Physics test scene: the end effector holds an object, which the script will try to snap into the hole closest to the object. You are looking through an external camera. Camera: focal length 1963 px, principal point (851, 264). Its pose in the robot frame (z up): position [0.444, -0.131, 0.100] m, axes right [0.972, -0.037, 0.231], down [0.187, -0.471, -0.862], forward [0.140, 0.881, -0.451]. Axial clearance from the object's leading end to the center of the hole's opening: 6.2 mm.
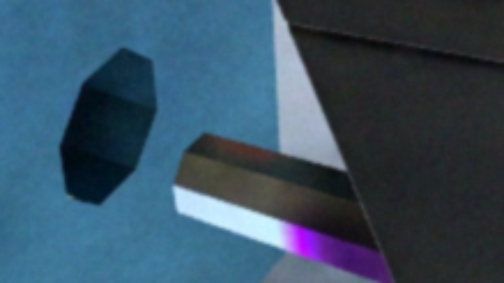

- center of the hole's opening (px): (110, 127)
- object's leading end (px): (199, 174)
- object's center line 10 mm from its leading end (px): (332, 216)
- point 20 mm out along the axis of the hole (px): (385, 222)
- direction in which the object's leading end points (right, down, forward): [-0.94, -0.28, 0.20]
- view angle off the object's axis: 60°
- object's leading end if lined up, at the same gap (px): (194, 157)
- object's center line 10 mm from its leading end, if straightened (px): (335, 222)
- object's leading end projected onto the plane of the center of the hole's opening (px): (115, 145)
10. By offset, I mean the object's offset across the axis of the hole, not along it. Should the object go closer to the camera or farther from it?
Closer
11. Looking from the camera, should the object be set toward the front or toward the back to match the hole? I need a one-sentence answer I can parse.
It should be set toward the front.
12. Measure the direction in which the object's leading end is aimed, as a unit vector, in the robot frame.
[-0.94, 0.35, -0.07]
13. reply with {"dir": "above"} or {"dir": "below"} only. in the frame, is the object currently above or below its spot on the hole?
{"dir": "below"}
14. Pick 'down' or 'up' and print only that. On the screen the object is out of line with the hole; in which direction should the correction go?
up
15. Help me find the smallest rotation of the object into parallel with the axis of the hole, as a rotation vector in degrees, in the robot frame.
[1, 4, 3]
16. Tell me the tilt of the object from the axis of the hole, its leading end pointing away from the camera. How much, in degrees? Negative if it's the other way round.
5
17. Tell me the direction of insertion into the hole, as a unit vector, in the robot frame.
[-0.95, 0.30, 0.00]
